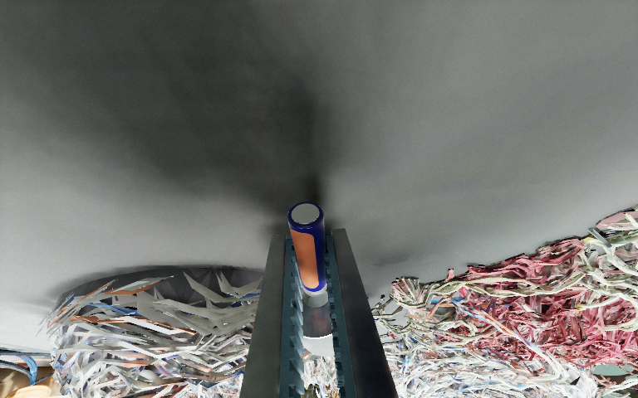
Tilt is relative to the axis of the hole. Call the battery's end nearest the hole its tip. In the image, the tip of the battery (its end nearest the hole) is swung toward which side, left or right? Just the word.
left
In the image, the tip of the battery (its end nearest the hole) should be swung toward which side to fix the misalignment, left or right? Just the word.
right
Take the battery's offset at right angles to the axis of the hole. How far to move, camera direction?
2 mm toward the camera.
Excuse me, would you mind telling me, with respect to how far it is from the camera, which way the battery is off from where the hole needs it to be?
Too far from the camera
